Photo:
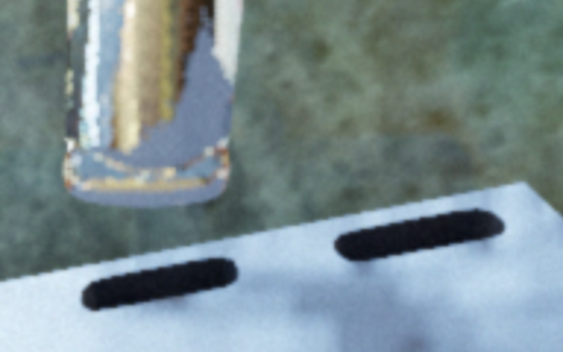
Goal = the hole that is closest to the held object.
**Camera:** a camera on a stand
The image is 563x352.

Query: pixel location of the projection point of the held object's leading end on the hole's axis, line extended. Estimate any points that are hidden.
(144, 197)
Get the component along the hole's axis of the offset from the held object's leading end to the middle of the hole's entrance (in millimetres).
12.5 mm
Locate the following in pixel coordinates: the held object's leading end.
(145, 198)
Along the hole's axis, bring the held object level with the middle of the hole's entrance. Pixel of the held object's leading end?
(160, 283)
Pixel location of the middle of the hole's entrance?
(158, 283)
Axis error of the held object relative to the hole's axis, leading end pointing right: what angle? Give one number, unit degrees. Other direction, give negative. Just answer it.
-12
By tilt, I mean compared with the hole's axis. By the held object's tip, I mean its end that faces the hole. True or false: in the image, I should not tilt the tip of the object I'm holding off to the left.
True
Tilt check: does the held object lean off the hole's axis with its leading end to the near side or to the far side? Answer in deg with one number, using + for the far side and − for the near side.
7
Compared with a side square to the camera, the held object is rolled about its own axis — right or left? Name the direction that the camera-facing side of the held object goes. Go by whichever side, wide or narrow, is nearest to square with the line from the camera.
right
